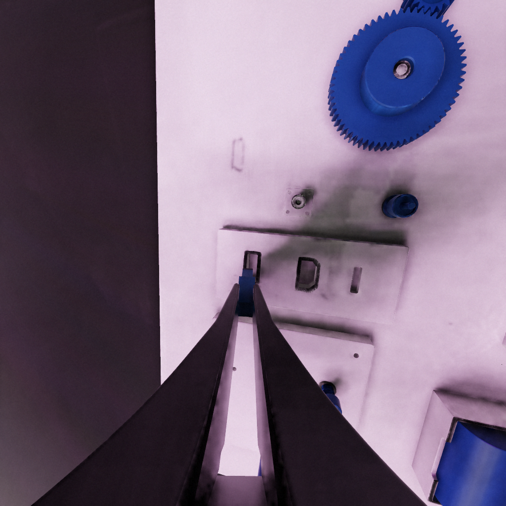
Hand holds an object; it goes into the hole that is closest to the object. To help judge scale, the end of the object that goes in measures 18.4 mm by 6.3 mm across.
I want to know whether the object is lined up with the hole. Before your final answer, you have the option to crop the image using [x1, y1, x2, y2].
[190, 240, 290, 340]
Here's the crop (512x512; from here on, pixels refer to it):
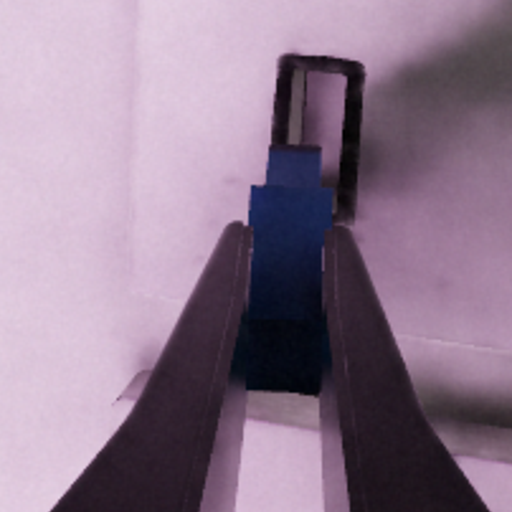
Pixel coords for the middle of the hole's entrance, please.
[314, 143]
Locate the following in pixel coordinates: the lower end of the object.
[293, 208]
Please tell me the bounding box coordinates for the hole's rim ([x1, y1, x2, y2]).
[282, 68, 347, 217]
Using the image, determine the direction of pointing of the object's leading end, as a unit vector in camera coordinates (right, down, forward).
[0.02, -0.46, 0.89]
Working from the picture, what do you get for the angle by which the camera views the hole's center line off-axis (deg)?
19 deg
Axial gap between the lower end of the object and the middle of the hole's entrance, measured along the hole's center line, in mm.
9.8 mm
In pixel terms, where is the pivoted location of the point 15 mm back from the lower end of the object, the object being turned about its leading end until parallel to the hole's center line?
[264, 250]
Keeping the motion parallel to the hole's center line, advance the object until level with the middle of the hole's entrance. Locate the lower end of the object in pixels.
[310, 185]
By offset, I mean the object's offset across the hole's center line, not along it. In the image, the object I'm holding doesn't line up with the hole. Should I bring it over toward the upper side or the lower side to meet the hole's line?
upper
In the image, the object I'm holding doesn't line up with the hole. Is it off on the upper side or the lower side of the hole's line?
lower
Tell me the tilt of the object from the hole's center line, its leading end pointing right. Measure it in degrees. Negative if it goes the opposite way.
-10
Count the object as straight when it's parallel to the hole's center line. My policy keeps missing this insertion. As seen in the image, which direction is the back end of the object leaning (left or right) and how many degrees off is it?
Right, 10 degrees
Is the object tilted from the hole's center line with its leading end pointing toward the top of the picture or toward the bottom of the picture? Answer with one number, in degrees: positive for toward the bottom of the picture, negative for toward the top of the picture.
-16
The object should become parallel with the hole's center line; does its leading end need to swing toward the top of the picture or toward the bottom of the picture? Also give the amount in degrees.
down, 16 deg
